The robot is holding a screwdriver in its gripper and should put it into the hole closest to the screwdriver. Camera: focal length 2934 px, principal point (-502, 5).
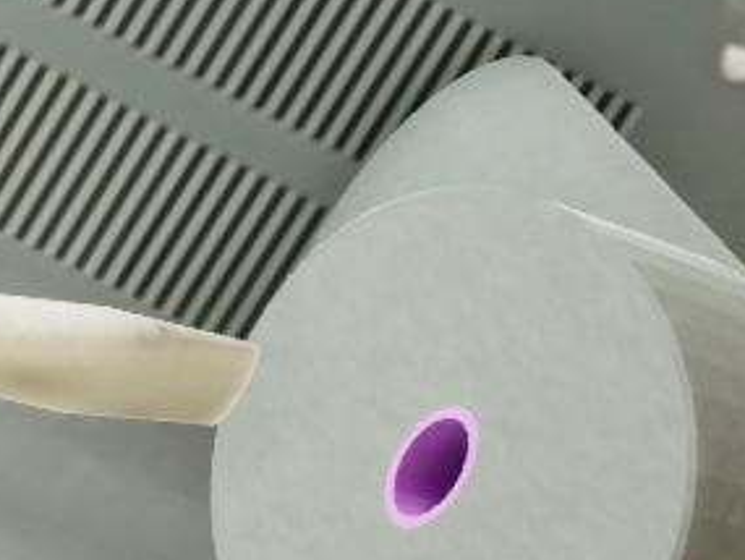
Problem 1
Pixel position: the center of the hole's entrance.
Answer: (430, 467)
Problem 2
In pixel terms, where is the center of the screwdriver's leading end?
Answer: (235, 384)
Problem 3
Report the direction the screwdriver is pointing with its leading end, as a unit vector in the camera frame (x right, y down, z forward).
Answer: [0.82, 0.17, 0.54]
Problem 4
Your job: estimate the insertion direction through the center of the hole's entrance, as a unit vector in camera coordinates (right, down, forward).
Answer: [0.81, 0.26, 0.53]
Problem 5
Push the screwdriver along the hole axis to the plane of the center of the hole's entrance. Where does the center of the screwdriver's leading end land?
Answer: (461, 448)
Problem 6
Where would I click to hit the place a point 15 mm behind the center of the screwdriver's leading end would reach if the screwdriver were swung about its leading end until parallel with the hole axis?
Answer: (100, 346)
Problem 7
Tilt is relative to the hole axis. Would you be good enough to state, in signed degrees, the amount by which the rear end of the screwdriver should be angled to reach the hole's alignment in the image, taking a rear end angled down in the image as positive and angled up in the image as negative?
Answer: -5°
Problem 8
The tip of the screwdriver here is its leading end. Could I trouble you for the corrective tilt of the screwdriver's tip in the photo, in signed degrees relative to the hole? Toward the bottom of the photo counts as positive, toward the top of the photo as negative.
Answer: +5°
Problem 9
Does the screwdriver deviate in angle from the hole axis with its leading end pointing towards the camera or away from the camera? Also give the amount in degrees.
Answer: away, 1 degree
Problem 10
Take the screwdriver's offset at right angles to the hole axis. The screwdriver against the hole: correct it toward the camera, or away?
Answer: away
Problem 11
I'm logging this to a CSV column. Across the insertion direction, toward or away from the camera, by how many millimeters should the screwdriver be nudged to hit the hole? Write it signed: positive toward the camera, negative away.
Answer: -2.6
